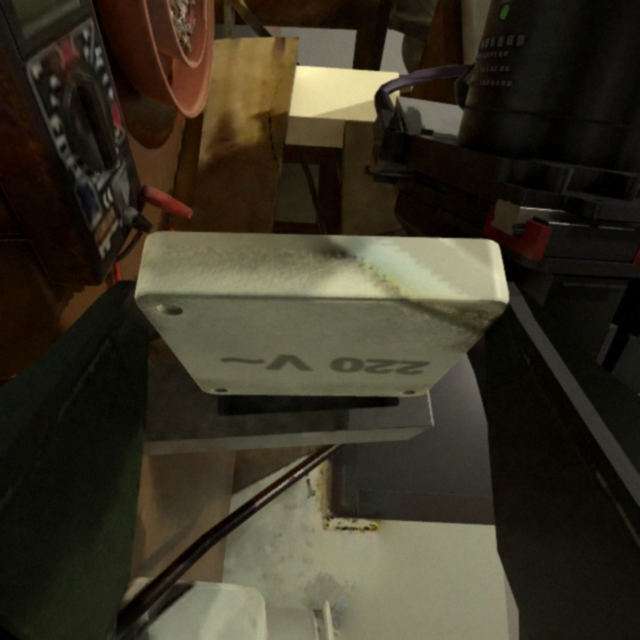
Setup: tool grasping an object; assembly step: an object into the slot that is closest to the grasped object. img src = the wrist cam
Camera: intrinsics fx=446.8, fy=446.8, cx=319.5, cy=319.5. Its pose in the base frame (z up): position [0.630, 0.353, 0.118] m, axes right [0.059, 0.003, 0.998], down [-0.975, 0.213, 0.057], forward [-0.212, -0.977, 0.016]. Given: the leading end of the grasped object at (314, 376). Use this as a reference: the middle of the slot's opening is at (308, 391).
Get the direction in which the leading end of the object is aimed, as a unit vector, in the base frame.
[-0.59, -0.80, 0.00]
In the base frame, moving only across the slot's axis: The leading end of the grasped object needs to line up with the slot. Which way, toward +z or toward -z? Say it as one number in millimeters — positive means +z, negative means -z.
-2.1
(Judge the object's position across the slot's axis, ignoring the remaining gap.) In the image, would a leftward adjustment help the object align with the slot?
Yes
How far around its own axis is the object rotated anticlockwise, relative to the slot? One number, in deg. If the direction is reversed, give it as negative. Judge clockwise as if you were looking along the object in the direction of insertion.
-4
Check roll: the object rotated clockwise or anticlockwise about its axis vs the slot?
Clockwise
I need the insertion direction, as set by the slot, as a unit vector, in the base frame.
[-0.55, -0.83, 0.00]
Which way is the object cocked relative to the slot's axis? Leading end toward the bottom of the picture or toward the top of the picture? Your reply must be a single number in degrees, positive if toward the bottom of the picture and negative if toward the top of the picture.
3
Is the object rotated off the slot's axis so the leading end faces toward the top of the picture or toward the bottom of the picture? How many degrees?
3° down
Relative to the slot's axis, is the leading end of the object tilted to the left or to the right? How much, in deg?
0°
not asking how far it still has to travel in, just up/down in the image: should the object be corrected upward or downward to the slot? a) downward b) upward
b
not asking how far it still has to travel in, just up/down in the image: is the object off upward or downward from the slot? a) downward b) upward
a
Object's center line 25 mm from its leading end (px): (317, 353)
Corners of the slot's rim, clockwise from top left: (218, 377), (394, 368), (399, 406), (217, 416)
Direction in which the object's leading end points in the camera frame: [-0.04, 0.41, 0.91]
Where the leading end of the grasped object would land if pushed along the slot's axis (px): (312, 398)
